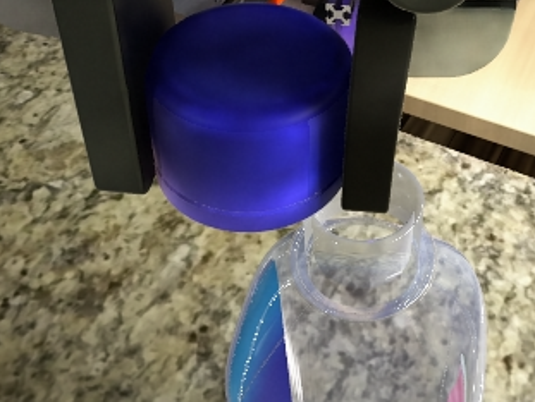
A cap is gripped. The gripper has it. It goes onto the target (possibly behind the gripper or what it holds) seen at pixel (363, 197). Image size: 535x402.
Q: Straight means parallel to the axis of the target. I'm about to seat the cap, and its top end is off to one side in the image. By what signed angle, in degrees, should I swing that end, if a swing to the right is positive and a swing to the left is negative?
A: -3°
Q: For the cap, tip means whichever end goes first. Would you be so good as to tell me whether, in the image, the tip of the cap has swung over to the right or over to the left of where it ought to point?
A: It has swung 3° over to the left.
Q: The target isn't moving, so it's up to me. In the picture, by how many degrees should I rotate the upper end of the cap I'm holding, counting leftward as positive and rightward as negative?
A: 3°
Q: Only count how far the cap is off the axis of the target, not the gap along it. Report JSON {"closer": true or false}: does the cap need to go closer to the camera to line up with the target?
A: {"closer": false}
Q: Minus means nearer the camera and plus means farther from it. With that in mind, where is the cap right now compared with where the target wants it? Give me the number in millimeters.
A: -13.2 mm
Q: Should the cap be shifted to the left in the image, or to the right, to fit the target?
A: It should be shifted to the right.
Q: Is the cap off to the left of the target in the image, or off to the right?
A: It's off to the left.
